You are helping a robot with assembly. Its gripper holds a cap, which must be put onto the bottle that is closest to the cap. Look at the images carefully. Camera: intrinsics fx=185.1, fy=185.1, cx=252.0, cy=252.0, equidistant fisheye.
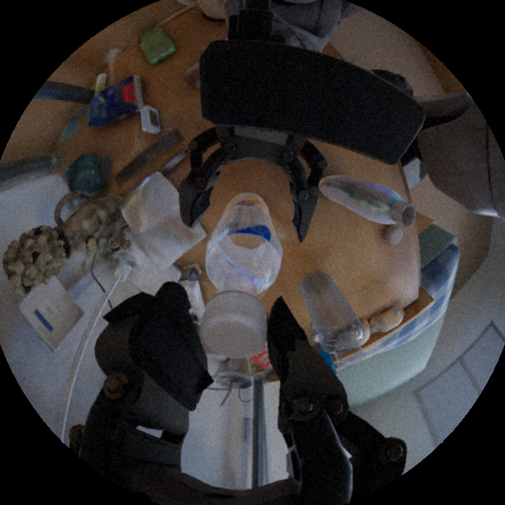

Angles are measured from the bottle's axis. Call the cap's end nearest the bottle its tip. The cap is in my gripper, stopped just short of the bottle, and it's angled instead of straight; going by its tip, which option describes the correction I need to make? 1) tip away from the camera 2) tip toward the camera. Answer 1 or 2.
2

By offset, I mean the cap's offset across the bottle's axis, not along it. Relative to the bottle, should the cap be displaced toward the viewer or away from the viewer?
Away from the viewer
